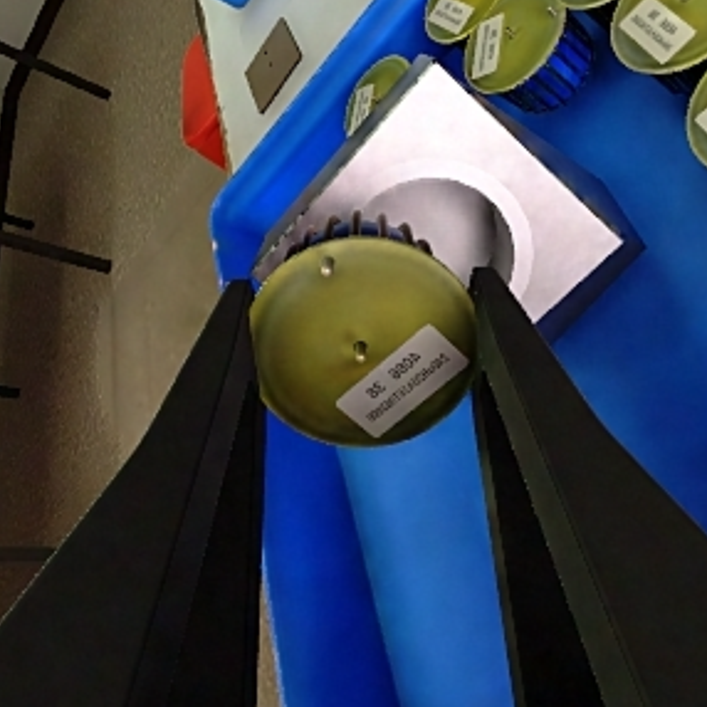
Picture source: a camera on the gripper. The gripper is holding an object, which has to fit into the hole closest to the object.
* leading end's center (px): [359, 283]
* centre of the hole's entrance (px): [427, 263]
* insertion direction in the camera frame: [0.02, -0.38, 0.92]
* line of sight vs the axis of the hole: 20°
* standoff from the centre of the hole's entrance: 8.1 mm
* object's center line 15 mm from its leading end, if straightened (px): [360, 315]
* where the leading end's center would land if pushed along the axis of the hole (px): [359, 268]
